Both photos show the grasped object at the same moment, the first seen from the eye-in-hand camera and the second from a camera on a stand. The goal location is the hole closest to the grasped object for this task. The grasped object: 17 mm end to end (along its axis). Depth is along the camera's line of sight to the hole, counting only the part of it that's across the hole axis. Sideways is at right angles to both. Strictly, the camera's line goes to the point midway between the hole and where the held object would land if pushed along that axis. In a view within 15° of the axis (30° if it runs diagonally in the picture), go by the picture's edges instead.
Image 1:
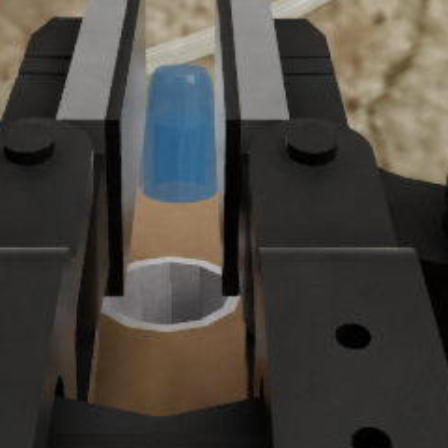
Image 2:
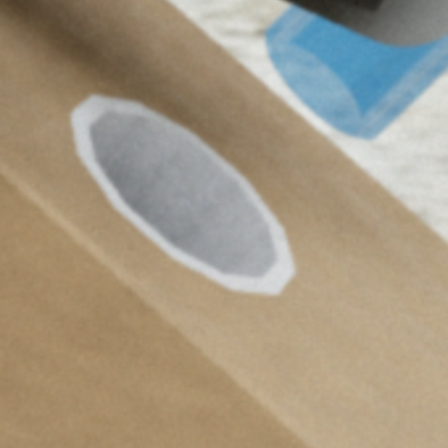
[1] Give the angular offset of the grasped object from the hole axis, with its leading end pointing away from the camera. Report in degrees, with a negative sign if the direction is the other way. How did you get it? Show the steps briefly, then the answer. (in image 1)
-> If it were straight, the grasped object would be seen about 67° from end-on
It's seen about 71° from end-on
Its rear end leans 71 - 67 = 4° away from the camera, so its leading end points toward the camera
Answer: -4

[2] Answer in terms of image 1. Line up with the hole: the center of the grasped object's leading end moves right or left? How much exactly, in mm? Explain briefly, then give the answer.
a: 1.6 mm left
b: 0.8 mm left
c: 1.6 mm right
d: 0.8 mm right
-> Leading end at [179, 190], hole at [168, 291]
Gap along the axis ≈ 13.9 mm
Pushed straight in, it lands at [180, 284]
Its miss has a component of 11.4 px right
Scale that way ≈ 7.1 px/mm
Offset = 11.4 / 7.1 = 1.6 mm
Answer: a

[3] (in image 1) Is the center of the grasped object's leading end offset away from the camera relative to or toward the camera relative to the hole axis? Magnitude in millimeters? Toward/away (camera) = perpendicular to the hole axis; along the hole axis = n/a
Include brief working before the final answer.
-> Image 1: leading end at [179, 190], hole at [168, 291]
Image 2: leading end at [320, 84], hole at [183, 193]
Let g be the gap along the axis, d the offset away from image 1's camera, and s the offset to the right in image 1
s ≈ 1.6 mm
In image 1 it looks 13.2 mm out along the axis: 0.88 g + 0.47 d = 13.2
In image 2 it looks 2.4 mm across the axis (right is positive): 0.97 d + 0.26 s = 2.4
Solving: g = 13.9 mm, d = 2.0 mm
Answer: 2.0 mm away

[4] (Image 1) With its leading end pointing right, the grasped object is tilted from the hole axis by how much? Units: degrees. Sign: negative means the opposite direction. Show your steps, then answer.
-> Leading end at [179, 190]
10 mm back along its center line: [180, 119]
If it were straight, that would be at [179, 121]
The difference has a component of 1.3 px right
At about 7.18 px/mm, that's 1.3 / 7.18 = 0.2 mm
Its rear end leans asin(0.2 / 10) = 1° that way, so its leading end points left
Answer: -1
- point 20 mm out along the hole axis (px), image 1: [167, 154]
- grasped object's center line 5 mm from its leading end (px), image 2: [367, 38]
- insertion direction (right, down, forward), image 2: [-0.56, 0.72, 0.41]
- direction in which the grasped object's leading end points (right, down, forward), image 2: [-0.61, 0.67, 0.41]
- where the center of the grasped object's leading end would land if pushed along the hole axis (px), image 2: [204, 218]
